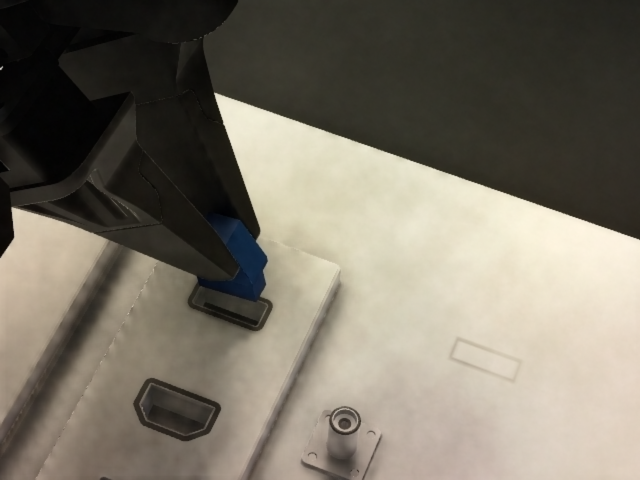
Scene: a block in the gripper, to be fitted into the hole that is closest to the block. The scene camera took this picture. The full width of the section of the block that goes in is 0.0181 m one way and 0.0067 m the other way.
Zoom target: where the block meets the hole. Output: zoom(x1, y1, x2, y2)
zoom(140, 180, 290, 330)
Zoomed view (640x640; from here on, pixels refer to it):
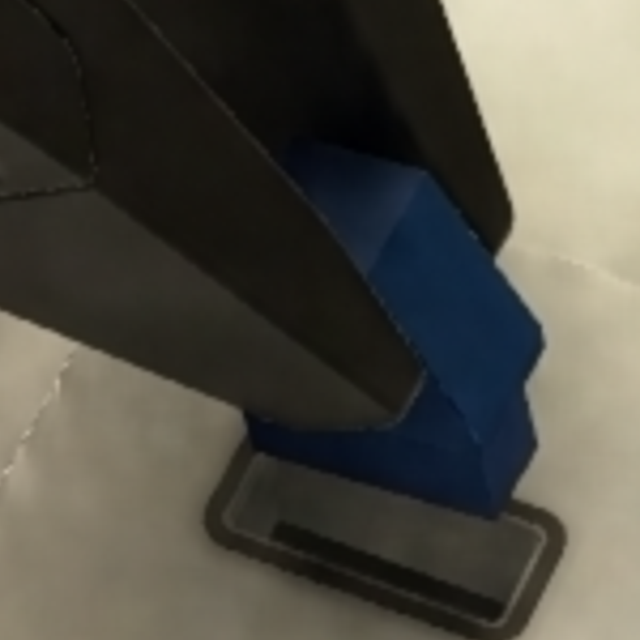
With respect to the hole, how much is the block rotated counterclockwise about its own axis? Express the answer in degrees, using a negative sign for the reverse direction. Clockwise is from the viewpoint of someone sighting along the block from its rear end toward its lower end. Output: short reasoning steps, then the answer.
Across its lower end, its midline runs from (274, 412) to (518, 483)
Matched to the hole, that would run from (273, 416) to (519, 480)
So it's rolled about 2° clockwise
Answer: -2
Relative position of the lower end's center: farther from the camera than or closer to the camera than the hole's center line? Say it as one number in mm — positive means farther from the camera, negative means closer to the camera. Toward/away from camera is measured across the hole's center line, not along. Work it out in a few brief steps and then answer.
Lower end at (395, 448), hole at (385, 528)
Gap along the axis ≈ 5.2 mm
Pushed straight in, it lands at (395, 489)
Its miss has a component of 38.6 px farther from the camera
Scale that way ≈ 12.81 px/mm
Offset = 38.6 / 12.81 = 3.0 mm
Answer: 3.0
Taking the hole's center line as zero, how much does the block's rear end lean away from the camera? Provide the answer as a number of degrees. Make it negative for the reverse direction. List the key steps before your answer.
Lower end at (395, 448)
20 mm back along its center line: (344, 260)
If it were straight, that would be at (394, 280)
The difference has a component of 23.1 px farther from the camera
At about 13.09 px/mm, that's 23.1 / 13.09 = 1.8 mm
Its rear end leans asin(1.8 / 20) = 5° that way, so its lower end points closer to the camera
Answer: 5
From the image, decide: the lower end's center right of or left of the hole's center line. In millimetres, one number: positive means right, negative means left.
0.7
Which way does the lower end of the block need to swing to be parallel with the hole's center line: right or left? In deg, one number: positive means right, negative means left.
-9
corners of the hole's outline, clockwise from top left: (275, 434), (542, 533), (497, 623), (227, 522)
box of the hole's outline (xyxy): [227, 434, 542, 623]
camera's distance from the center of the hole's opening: 42.5 cm
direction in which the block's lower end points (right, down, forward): [0.12, 0.62, 0.78]
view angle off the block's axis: 38°
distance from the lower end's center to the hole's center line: 3.1 mm
